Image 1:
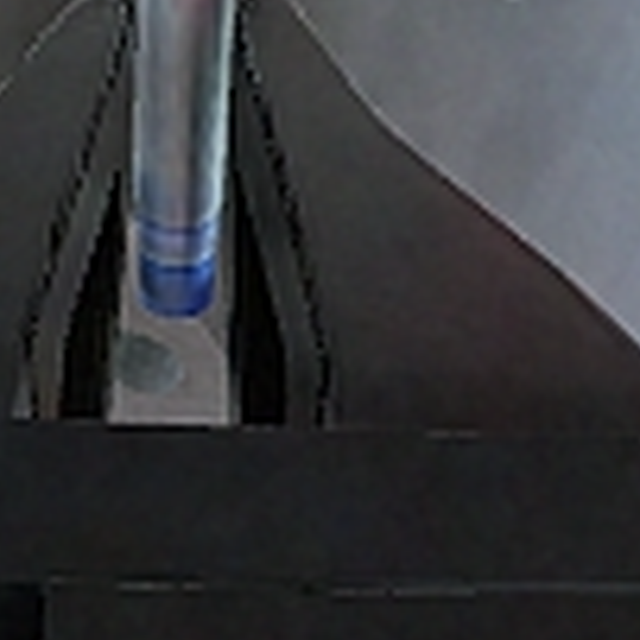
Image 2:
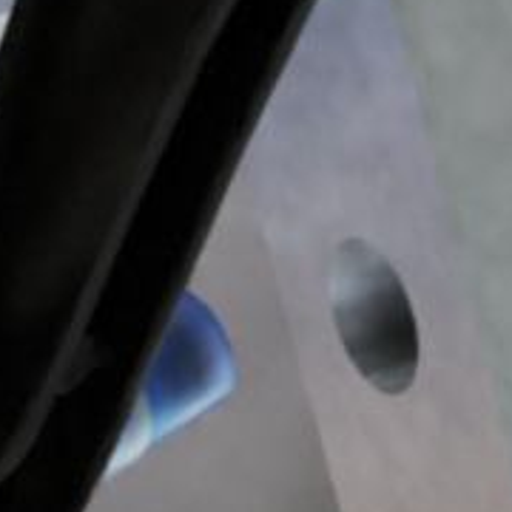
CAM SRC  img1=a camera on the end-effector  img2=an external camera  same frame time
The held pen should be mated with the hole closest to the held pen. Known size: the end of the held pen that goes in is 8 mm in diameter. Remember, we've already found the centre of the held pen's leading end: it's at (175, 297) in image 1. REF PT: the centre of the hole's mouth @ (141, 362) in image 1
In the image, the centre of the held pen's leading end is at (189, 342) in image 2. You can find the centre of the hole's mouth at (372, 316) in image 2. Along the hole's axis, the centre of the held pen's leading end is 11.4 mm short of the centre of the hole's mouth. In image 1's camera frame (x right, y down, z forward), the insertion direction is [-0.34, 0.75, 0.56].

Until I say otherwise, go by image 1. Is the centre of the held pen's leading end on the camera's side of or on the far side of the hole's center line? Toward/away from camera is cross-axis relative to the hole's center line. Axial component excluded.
camera's side
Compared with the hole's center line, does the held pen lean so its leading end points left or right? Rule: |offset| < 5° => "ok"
right
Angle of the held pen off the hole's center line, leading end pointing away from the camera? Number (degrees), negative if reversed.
5
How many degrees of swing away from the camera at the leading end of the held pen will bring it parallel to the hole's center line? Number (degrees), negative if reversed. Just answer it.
-5
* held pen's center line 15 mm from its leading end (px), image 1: (179, 173)
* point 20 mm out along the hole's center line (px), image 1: (207, 216)
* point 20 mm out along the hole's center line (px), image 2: (48, 430)
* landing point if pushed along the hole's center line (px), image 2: (374, 277)
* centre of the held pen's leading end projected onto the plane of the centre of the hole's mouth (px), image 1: (138, 378)
